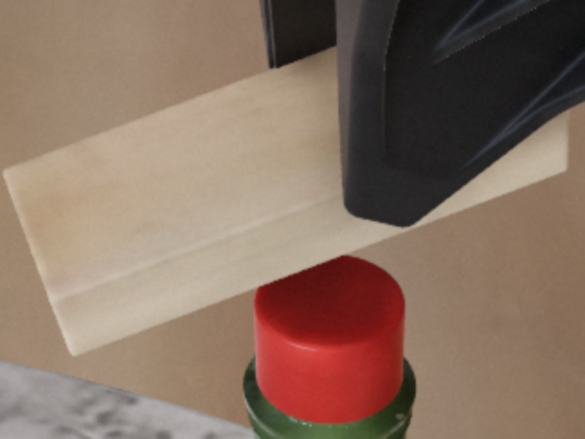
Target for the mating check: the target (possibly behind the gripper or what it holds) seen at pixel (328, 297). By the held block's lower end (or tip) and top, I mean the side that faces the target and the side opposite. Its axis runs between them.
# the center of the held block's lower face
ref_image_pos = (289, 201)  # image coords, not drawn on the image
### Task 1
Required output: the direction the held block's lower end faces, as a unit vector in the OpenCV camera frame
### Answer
[0.21, 0.58, 0.79]

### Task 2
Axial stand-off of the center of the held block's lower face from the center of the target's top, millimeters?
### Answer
19.6 mm

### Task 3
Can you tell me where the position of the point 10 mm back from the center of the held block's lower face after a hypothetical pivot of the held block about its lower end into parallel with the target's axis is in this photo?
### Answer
(288, 144)

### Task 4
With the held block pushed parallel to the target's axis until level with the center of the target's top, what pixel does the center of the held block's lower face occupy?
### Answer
(290, 303)

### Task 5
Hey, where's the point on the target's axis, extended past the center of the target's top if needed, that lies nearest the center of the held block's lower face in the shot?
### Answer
(328, 194)

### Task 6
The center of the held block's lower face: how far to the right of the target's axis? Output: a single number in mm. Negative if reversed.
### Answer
-5.7

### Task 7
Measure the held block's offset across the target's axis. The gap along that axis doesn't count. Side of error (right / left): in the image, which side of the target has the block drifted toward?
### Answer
Left

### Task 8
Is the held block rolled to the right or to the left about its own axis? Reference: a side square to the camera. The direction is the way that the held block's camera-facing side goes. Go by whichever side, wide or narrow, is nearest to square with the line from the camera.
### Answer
right

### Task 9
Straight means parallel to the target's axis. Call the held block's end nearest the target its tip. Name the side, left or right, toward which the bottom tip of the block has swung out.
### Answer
right

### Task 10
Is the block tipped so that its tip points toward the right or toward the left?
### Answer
Its tip points toward the right.

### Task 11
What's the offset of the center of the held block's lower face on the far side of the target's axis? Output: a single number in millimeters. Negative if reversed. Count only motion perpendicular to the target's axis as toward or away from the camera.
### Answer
-1.4

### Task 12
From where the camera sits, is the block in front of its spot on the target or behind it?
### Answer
in front

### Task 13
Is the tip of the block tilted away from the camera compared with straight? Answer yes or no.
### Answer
yes

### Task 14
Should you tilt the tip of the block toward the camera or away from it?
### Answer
toward

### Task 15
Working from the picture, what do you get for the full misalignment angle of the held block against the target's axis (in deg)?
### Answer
17
